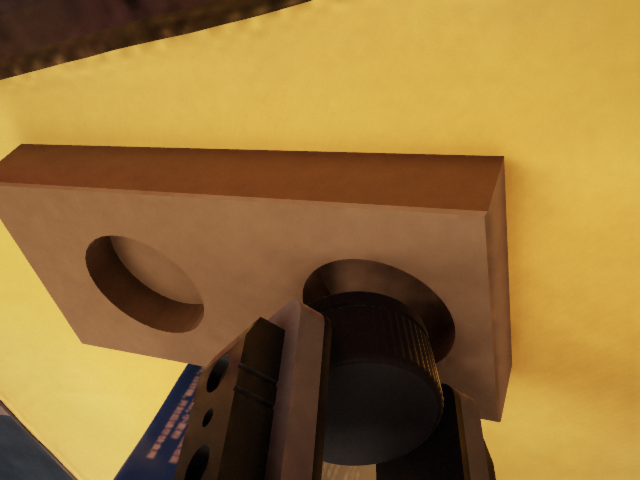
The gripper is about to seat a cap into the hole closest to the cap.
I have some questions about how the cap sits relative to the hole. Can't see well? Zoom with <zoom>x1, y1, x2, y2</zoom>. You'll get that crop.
<zoom>210, 190, 500, 480</zoom>
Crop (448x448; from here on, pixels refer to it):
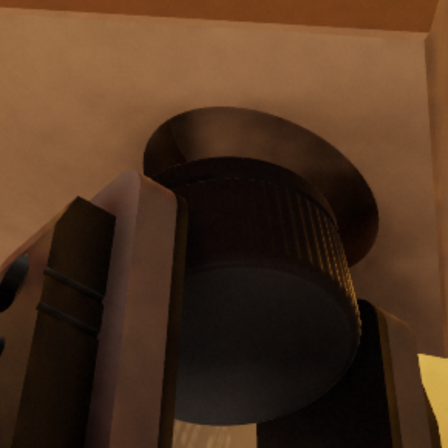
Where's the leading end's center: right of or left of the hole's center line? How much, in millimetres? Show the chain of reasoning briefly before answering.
Leading end at [220, 245], hole at [256, 198]
Gap along the axis ≈ 7.5 mm
Pushed straight in, it lands at [238, 202]
Its miss has a component of 15.1 px left
Scale that way ≈ 7.58 px/mm
Offset = 15.1 / 7.58 = 2.0 mm
Answer: left, 2.0 mm
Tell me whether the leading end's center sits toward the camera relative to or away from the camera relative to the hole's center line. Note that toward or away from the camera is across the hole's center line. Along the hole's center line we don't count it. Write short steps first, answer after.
Leading end at [220, 245], hole at [256, 198]
Gap along the axis ≈ 7.5 mm
Pushed straight in, it lands at [238, 202]
Its miss has a component of 11.0 px away from the camera
Scale that way ≈ 4.67 px/mm
Offset = 11.0 / 4.67 = 2.4 mm
Answer: away
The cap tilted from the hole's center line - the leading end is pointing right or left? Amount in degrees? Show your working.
Leading end at [220, 245]
10 mm back along its center line: [227, 304]
If it were straight, that would be at [193, 307]
The difference has a component of 29.7 px right
At about 8.31 px/mm, that's 29.7 / 8.31 = 3.6 mm
Its tail end leans asin(3.6 / 10) = 21° that way, so its leading end points left
Answer: left, 21 deg
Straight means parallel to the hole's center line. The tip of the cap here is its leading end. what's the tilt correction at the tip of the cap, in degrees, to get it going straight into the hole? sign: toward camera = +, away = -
+14°
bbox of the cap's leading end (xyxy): [102, 154, 336, 324]
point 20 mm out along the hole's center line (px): [206, 321]
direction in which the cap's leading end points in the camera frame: [-0.05, -0.57, 0.82]
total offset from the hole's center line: 3.1 mm
